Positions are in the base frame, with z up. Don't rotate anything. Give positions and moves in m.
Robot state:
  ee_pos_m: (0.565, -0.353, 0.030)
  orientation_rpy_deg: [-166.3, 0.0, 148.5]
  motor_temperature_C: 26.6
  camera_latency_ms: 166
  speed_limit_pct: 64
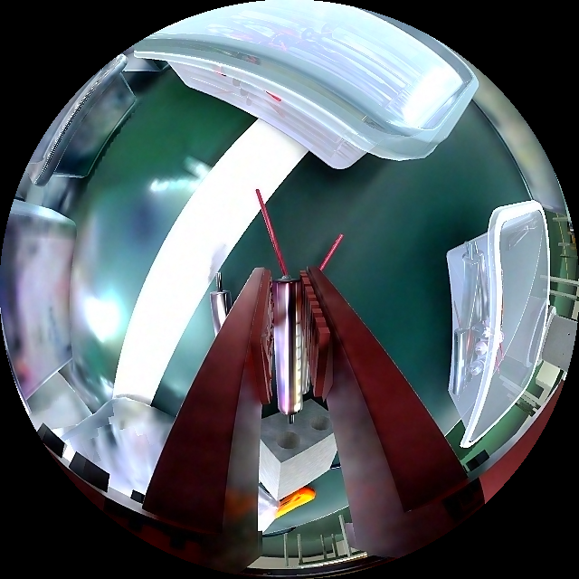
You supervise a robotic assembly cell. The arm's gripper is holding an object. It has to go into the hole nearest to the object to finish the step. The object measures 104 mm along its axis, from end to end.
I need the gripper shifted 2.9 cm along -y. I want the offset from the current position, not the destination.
(0.000, -0.029, 0.000)

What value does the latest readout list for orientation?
[-166.3, 0.0, 148.5]
